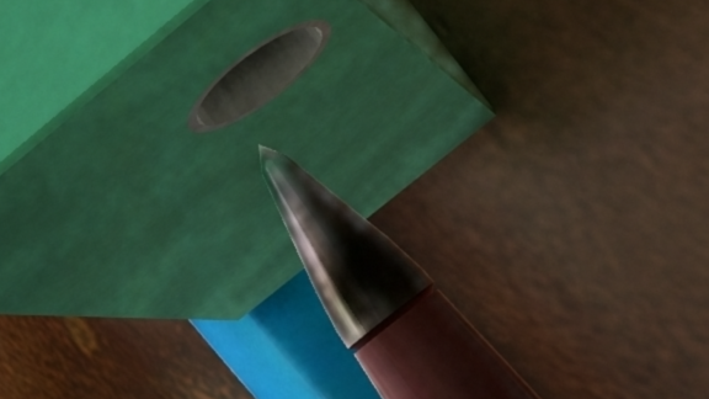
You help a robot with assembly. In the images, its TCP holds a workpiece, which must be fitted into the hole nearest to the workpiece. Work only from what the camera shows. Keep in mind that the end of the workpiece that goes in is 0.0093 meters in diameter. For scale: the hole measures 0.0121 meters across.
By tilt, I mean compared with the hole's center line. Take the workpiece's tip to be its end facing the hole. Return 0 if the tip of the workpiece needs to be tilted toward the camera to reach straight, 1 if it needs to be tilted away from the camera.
1
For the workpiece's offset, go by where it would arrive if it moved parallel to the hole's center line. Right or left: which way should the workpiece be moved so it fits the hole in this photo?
right
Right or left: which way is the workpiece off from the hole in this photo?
It's off to the left.
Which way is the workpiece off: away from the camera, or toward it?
toward
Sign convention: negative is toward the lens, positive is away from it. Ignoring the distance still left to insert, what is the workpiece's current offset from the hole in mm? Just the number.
-4.7
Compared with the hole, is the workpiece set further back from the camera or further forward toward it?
Further forward
